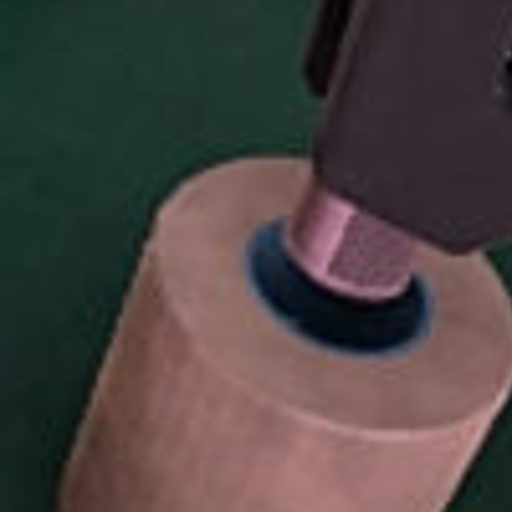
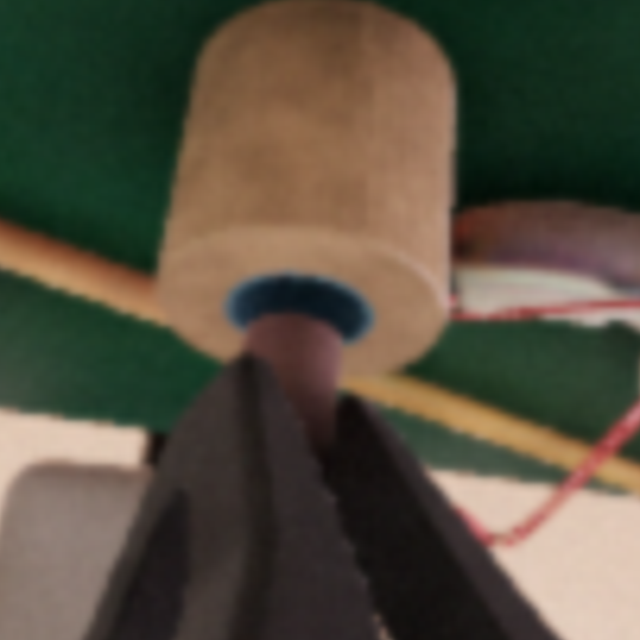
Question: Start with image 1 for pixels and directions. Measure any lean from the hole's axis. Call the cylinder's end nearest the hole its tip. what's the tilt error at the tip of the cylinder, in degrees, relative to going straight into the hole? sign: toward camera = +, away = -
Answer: +5°

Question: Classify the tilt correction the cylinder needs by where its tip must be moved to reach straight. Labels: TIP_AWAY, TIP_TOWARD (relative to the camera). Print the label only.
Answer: TIP_AWAY

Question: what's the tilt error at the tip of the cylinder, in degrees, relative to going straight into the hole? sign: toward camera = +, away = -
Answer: +5°
